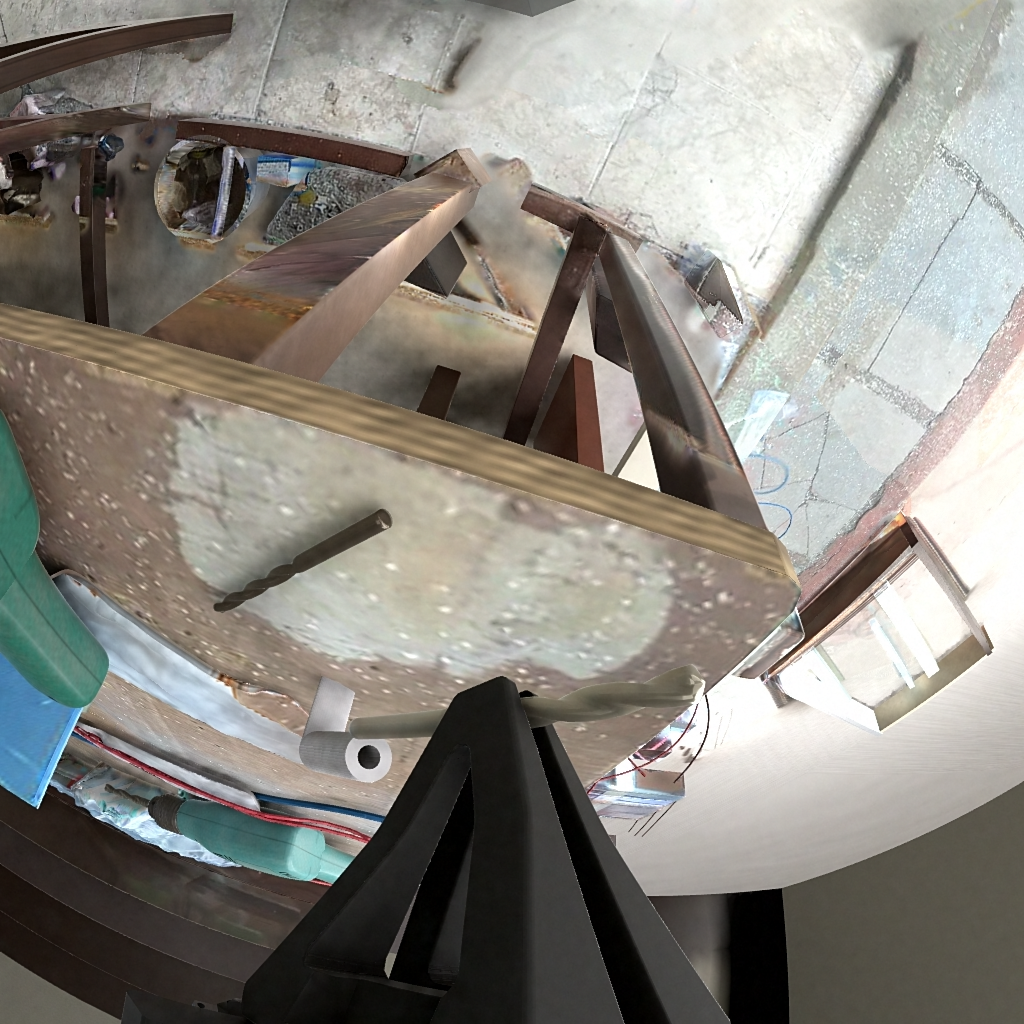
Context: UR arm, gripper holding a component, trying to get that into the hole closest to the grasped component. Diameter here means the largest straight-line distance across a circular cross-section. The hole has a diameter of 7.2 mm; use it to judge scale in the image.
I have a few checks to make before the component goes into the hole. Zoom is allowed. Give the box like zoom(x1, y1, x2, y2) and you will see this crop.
zoom(300, 660, 430, 790)
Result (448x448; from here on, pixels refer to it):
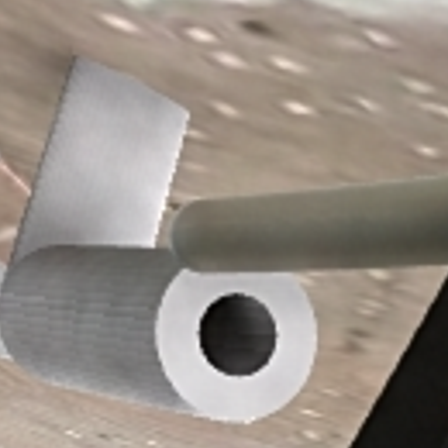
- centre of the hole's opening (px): [238, 335]
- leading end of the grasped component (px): [201, 236]
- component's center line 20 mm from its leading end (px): [336, 228]
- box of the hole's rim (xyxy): [197, 293, 277, 377]
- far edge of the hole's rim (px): [277, 336]
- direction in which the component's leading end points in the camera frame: [-0.71, 0.35, 0.61]
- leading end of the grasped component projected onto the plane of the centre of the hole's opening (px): [179, 236]
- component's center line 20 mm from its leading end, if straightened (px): [313, 235]
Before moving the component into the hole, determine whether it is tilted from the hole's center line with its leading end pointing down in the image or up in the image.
down
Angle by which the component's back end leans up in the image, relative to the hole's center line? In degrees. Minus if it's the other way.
2
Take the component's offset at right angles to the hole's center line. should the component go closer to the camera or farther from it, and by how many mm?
farther from the camera, 5.5 mm
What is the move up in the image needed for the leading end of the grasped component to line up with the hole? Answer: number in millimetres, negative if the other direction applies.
-8.2
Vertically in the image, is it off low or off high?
High
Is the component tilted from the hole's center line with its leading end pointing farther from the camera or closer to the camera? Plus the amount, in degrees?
5° closer
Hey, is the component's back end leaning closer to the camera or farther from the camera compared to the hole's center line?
farther
